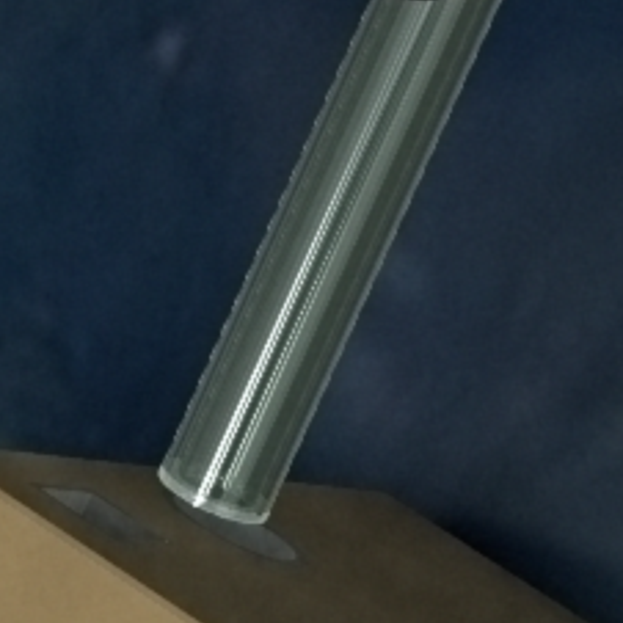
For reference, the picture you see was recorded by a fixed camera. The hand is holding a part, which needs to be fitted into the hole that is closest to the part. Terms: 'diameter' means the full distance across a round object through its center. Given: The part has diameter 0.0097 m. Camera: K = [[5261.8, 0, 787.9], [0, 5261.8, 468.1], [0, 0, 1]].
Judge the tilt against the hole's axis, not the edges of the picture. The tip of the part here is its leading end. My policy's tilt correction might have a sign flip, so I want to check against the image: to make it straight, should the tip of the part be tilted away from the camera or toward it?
The tip should be tilted toward the camera.

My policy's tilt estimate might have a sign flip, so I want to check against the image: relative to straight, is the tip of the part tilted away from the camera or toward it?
The tip is tilted away from the camera.

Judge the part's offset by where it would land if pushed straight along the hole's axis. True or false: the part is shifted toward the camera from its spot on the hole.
True
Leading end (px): (212, 495)
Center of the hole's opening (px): (235, 526)
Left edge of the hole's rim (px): (173, 495)
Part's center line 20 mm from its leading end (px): (308, 283)
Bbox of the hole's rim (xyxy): [173, 493, 296, 560]
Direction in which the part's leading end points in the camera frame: [-0.42, 0.88, 0.23]
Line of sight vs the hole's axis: 78 degrees
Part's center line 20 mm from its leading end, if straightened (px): (320, 285)
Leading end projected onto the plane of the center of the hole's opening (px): (197, 524)
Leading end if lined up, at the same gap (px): (249, 498)
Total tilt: 5 degrees
